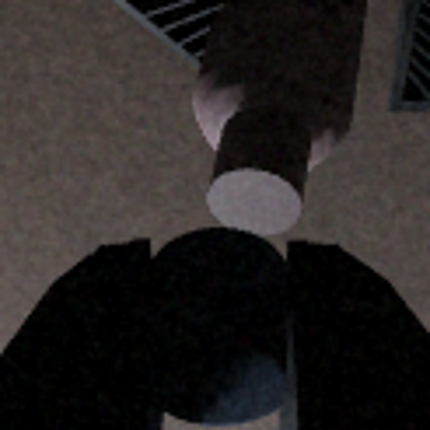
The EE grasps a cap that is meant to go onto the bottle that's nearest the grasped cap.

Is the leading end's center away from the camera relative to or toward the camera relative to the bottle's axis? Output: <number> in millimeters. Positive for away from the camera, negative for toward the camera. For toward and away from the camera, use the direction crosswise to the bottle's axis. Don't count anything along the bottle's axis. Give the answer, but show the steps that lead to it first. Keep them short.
Leading end at [217, 271], bottle at [253, 203]
Gap along the axis ≈ 18.2 mm
Pushed straight on, it lands at [242, 154]
Its miss has a component of 45.6 px toward the camera
Scale that way ≈ 5.9 px/mm
Offset = 45.6 / 5.9 = 7.7 mm
=> -7.7
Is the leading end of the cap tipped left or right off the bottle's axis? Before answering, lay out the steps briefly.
Leading end at [217, 271]
10 mm back along its center line: [219, 346]
If it were straight, that would be at [202, 345]
The difference has a component of 16.4 px right
At about 9.86 px/mm, that's 16.4 / 9.86 = 1.7 mm
Its tail end leans asin(1.7 / 10) = 10° that way, so its leading end points left
=> left
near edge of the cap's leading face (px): [226, 223]
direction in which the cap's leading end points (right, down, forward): [0.01, -0.71, 0.71]
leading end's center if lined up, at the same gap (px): [231, 320]
